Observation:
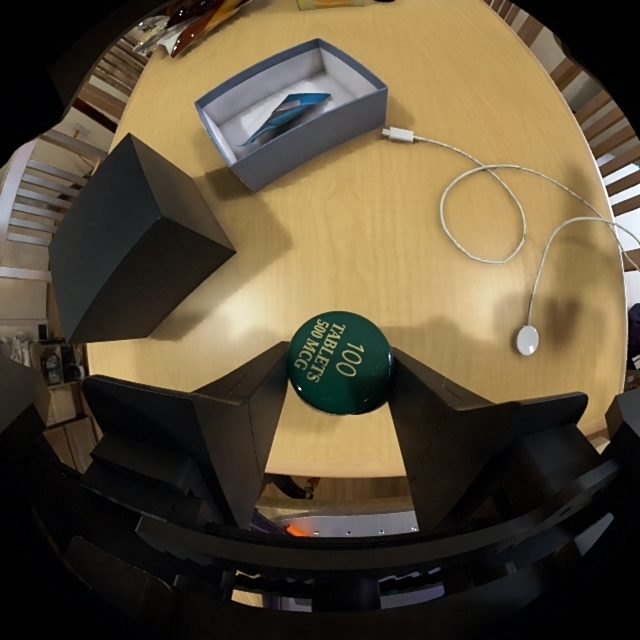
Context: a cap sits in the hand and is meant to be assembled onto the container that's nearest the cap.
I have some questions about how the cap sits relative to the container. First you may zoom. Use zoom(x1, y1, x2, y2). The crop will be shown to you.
zoom(270, 270, 430, 430)
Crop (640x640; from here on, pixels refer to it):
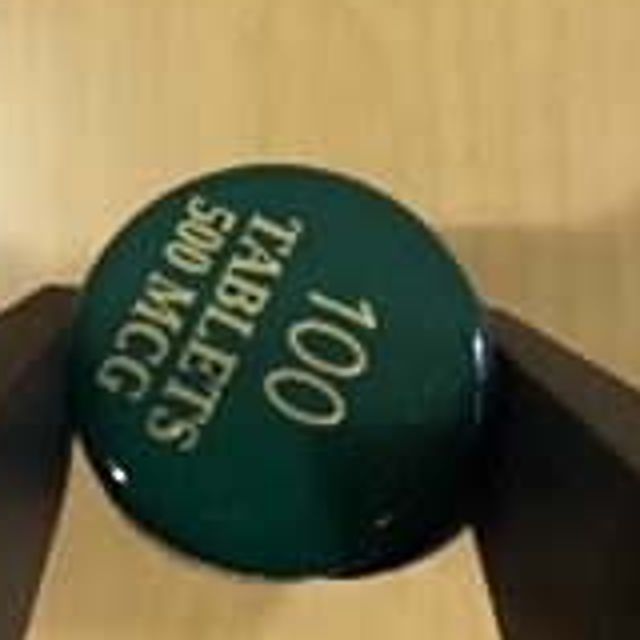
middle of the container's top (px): (337, 457)
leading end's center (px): (268, 399)
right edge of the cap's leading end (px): (450, 408)
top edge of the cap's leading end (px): (262, 227)
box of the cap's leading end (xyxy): [81, 227, 450, 586]
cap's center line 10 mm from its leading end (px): (276, 376)
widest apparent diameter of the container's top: 263 px
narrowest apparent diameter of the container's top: 252 px
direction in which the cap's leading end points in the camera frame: [-0.02, 0.41, 0.91]
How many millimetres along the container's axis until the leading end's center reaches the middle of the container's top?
Unclear from nearly end-on: about 4 to 18 mm. A look from the side would help.
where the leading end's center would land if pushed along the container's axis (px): (277, 380)
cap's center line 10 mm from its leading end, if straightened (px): (258, 419)
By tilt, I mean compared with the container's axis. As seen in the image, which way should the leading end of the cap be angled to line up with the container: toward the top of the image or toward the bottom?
top
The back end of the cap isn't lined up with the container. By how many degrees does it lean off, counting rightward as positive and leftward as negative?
+10°
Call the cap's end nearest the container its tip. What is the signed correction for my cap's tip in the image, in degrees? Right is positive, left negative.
10°
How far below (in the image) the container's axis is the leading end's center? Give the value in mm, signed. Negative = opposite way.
-9
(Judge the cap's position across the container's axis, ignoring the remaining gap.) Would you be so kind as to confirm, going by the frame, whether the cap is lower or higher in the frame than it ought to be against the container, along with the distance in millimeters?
Higher, 9 mm
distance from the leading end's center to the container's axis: 12 mm
